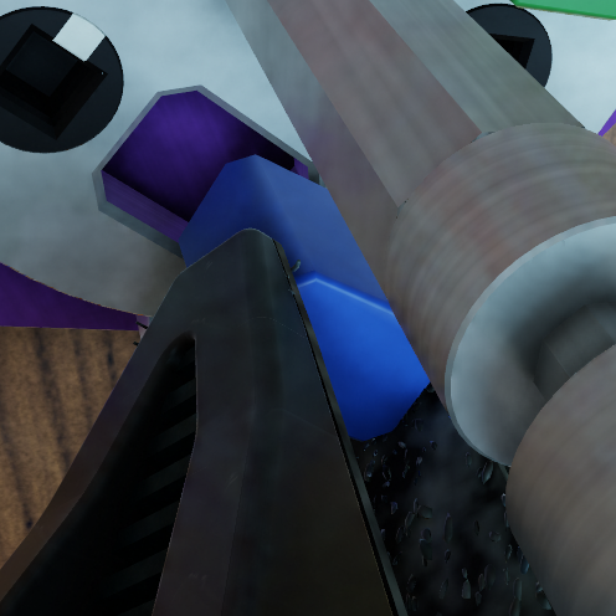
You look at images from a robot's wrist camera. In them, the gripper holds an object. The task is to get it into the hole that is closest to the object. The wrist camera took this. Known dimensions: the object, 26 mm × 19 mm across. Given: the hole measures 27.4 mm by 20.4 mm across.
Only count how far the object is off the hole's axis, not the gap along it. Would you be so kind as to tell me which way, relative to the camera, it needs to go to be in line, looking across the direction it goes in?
Toward the camera

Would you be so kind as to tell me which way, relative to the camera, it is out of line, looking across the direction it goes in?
Away from the camera

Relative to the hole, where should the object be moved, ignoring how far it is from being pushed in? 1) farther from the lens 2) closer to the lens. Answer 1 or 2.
2

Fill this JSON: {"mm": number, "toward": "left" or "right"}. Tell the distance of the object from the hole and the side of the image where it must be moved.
{"mm": 6.4, "toward": "left"}

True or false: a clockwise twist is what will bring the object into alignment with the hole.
True

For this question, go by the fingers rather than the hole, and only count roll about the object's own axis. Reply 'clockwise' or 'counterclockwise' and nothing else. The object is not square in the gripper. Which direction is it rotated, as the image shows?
counterclockwise

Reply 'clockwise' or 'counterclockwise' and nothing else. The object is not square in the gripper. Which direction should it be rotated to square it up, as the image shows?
clockwise

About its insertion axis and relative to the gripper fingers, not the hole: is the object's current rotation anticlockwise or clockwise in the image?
anticlockwise
